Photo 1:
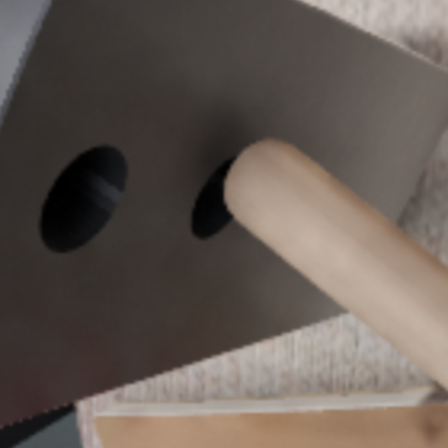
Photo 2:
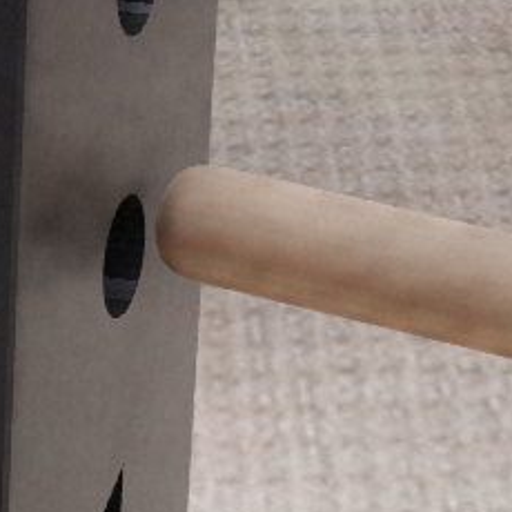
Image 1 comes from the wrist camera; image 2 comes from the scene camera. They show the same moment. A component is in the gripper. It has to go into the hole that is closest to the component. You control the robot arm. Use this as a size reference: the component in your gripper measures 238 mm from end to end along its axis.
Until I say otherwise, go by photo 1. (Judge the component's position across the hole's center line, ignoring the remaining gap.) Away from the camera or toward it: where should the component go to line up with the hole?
Away from it
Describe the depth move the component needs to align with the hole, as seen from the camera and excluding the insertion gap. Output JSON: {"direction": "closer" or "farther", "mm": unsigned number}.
{"direction": "farther", "mm": 5.9}
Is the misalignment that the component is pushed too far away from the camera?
No
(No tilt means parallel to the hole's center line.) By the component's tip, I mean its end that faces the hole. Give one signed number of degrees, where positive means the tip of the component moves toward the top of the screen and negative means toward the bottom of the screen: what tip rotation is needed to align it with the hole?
-5.0
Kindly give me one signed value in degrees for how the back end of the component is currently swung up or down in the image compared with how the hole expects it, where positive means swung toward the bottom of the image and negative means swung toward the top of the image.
+5.0°
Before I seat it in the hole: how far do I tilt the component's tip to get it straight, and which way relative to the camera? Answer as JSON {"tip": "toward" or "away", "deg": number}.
{"tip": "away", "deg": 4.8}
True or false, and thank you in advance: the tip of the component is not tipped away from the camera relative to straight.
True
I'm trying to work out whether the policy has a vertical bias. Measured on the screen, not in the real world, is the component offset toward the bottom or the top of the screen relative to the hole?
Top
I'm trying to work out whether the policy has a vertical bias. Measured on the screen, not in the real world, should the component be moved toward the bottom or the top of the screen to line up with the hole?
Bottom
